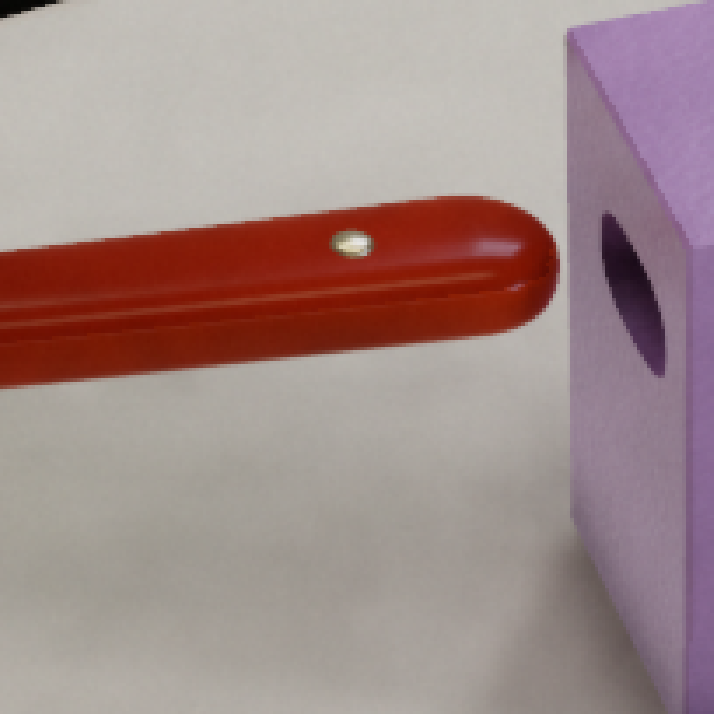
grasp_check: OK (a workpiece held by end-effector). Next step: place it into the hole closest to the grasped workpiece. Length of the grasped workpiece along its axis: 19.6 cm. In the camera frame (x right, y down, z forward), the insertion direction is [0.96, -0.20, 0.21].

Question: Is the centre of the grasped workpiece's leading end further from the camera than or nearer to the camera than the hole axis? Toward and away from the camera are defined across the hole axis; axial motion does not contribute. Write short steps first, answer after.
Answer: Leading end at [555, 253], hole at [633, 293]
Gap along the axis ≈ 7.1 mm
Pushed straight in, it lands at [627, 239]
Its miss has a component of 5.3 px nearer to the camera
Scale that way ≈ 2.62 px/mm
Offset = 5.3 / 2.62 = 2.0 mm
Answer: nearer

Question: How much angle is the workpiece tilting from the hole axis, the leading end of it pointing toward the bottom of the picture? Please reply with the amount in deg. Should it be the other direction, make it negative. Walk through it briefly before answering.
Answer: Leading end at [555, 253]
30 mm back along its center line: [246, 298]
If it were straight, that would be at [247, 317]
The difference has a component of 18.8 px toward the top of the picture
At about 10.79 px/mm, that's 18.8 / 10.79 = 1.7 mm
Its rear end leans asin(1.7 / 30) = 3° that way, so its leading end points toward the bottom of the picture
Answer: 3

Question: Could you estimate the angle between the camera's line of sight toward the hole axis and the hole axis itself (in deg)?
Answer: 76°

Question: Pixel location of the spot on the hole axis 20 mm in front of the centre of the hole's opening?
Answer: [430, 335]
